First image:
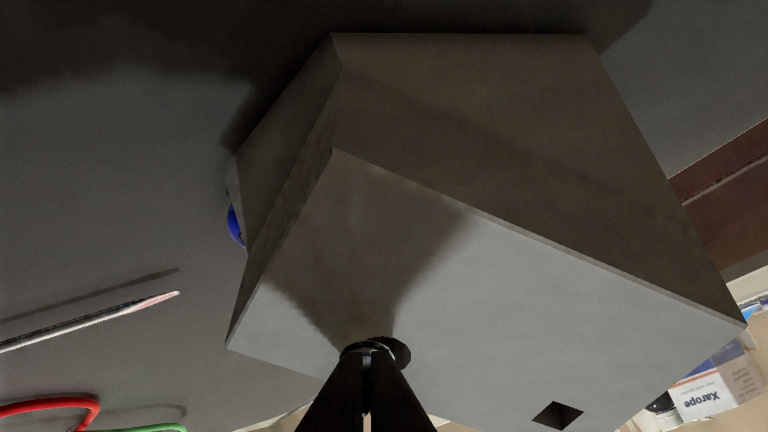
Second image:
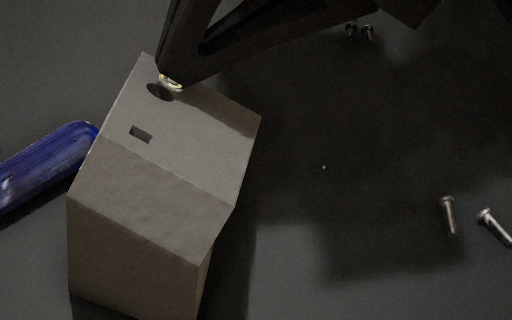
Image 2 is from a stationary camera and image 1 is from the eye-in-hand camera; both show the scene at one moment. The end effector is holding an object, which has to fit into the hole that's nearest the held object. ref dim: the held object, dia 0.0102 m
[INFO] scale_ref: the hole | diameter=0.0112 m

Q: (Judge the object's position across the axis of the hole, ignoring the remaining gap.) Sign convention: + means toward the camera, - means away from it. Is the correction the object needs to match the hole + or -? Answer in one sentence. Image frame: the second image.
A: The correction is +.
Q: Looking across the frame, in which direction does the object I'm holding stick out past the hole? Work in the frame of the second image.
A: To the right.
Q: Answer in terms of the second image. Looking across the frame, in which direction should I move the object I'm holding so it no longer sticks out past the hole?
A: To the left.
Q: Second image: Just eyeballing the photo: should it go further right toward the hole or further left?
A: It should go further left.
